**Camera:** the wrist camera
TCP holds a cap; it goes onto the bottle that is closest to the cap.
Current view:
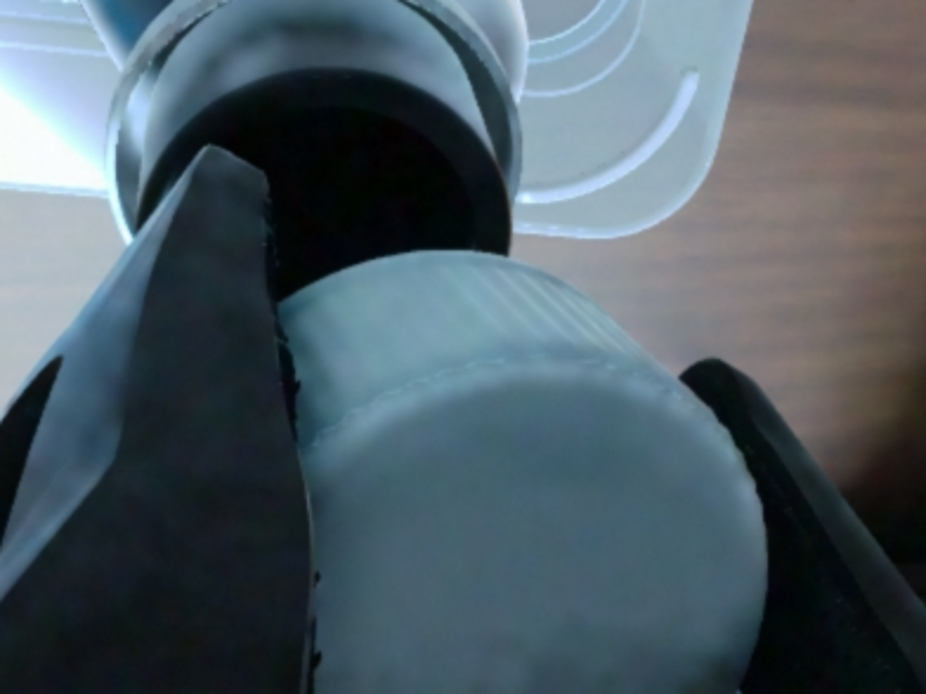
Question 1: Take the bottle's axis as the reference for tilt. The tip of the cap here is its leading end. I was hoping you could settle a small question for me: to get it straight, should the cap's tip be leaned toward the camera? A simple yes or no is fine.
Yes
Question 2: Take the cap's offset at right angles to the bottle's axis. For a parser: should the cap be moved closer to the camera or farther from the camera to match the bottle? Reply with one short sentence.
It should be moved closer to the camera.
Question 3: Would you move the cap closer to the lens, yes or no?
Yes
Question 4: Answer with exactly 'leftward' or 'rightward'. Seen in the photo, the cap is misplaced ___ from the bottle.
rightward
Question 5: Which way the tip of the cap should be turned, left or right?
It should be turned to the right.
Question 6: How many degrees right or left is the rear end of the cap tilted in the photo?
13° right.
